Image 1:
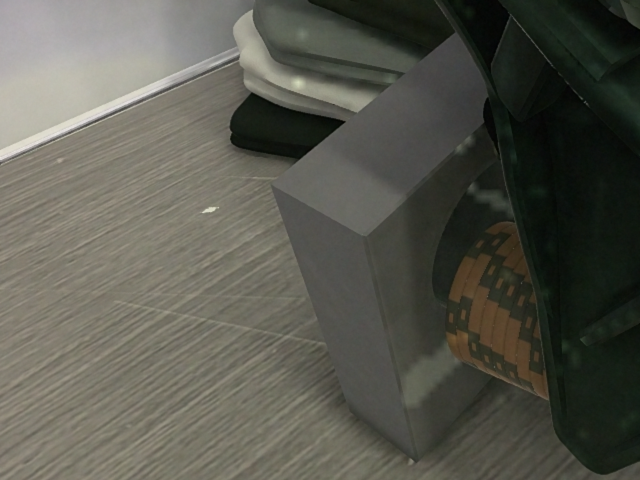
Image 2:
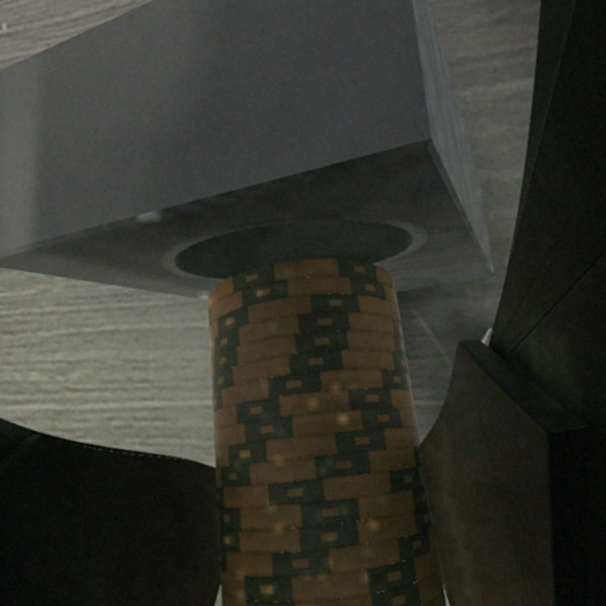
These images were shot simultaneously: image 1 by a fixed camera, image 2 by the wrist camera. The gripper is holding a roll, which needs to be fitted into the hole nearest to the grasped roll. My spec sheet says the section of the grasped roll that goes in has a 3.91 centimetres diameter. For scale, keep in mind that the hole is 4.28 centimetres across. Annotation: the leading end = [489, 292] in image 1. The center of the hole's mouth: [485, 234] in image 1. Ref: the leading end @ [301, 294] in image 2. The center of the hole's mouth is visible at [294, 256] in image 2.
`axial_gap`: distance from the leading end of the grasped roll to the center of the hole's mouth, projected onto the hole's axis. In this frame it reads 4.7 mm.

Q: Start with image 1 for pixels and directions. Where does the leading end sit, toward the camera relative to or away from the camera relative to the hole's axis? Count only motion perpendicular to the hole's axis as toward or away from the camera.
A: away
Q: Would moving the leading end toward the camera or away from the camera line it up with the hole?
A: toward
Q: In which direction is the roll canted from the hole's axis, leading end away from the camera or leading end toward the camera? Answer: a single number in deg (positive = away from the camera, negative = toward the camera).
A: +5.4
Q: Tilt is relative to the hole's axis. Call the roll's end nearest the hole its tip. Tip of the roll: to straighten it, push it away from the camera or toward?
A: Toward
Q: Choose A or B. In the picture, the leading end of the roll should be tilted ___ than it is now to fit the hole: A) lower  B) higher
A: B
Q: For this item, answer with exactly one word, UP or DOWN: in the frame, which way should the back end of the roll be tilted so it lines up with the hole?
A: DOWN
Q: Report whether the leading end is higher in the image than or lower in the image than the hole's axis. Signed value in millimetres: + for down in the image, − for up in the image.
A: +12.9
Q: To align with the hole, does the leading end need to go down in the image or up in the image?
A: up
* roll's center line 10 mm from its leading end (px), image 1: [522, 305]
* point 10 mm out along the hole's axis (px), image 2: [299, 310]
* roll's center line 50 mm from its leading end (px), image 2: [327, 552]
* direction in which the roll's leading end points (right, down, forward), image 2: [-0.10, -0.95, 0.30]
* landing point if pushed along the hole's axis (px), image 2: [299, 272]
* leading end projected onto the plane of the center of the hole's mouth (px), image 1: [474, 284]
